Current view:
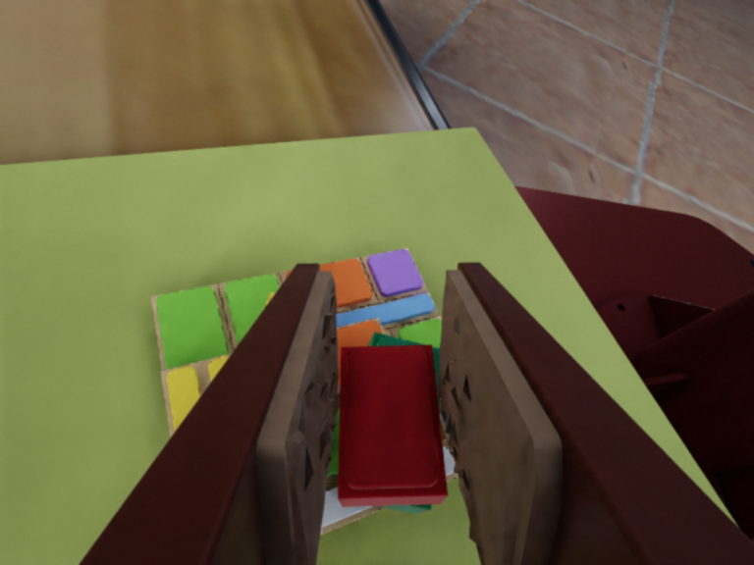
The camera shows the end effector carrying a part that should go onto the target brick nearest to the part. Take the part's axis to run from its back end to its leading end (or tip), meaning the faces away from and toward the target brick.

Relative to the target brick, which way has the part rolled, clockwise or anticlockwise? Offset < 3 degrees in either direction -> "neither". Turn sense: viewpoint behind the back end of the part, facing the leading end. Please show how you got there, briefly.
Across its leading end, its midline runs from (343, 431) to (433, 429)
Matched to the target brick, that would run from (344, 423) to (433, 437)
So it's rolled about 11° anticlockwise
Final answer: anticlockwise
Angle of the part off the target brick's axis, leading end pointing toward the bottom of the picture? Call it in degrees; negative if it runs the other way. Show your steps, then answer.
Leading end at (388, 430)
10 mm back along its center line: (389, 413)
If it were straight, that would be at (403, 415)
The difference has a component of 1.5 px toward the top of the picture
At about 6.39 px/mm, that's 1.5 / 6.39 = 0.2 mm
Its back end leans asin(0.2 / 10) = 1° that way, so its leading end points toward the bottom of the picture
Final answer: 1
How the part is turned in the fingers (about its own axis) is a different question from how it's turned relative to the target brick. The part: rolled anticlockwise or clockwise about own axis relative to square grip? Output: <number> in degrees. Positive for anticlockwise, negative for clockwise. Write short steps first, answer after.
Across its leading end, its midline runs from (343, 431) to (433, 429)
Square in the fingers, that would run from (343, 431) to (433, 430)
So it's rolled about 1° anticlockwise
Final answer: 1
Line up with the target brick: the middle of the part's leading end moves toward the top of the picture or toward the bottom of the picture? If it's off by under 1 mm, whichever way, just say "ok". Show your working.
Leading end at (388, 430), target brick at (402, 409)
Gap along the axis ≈ 4.5 mm
Pushed straight on, it lands at (382, 436)
Its miss has a component of 28.1 px toward the bottom of the picture
Scale that way ≈ 5.38 px/mm
Offset = 28.1 / 5.38 = 5.2 mm
Final answer: up
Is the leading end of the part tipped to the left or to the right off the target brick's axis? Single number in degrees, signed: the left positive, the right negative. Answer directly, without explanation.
-13
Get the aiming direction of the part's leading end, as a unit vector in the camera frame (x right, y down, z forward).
[0.01, 0.55, 0.83]
